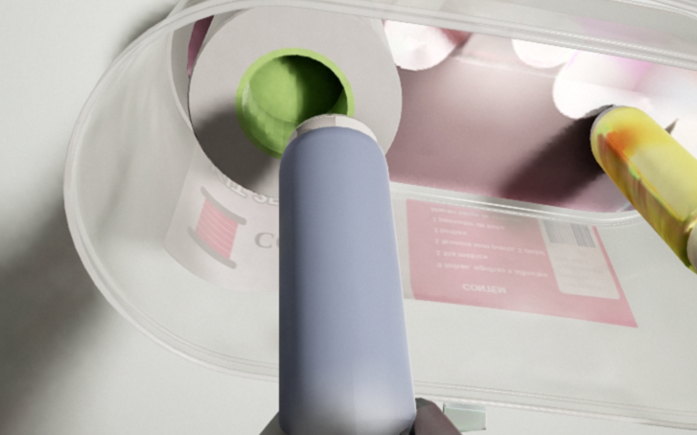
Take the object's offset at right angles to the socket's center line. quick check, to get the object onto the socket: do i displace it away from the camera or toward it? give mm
away from the camera, 2.9 mm

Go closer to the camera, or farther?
Farther.

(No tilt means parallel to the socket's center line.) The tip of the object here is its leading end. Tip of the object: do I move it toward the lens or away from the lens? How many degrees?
Away from the lens, 21°

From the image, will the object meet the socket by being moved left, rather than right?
Yes

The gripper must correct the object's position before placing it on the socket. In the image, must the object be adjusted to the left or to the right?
To the left

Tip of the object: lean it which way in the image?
Right

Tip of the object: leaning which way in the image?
Left

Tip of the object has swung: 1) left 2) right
1
